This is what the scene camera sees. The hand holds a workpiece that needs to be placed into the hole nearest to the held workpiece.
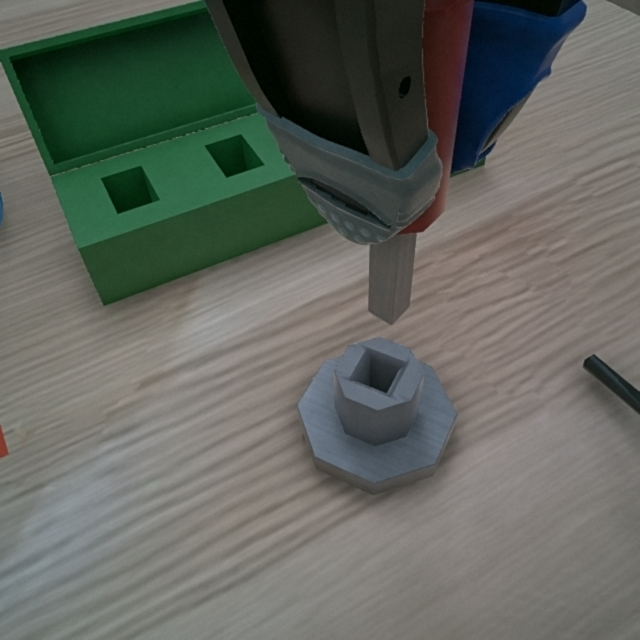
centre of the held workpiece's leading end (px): [388, 313]
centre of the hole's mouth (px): [378, 371]
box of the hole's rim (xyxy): [350, 349, 406, 395]
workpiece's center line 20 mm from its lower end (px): [392, 255]
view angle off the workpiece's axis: 40.8°
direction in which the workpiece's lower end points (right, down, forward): [0.04, 0.64, 0.76]
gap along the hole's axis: 27.5 mm
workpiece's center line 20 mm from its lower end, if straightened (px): [392, 255]
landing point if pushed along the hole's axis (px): [383, 376]

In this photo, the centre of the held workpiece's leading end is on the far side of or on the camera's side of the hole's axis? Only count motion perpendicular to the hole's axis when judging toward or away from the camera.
camera's side

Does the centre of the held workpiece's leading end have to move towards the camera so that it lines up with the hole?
no

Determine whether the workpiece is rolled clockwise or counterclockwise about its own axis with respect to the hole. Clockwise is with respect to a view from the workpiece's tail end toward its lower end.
clockwise

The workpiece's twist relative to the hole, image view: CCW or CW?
CW

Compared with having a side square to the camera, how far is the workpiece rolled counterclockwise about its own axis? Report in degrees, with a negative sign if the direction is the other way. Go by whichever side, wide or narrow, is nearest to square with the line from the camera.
-32.7
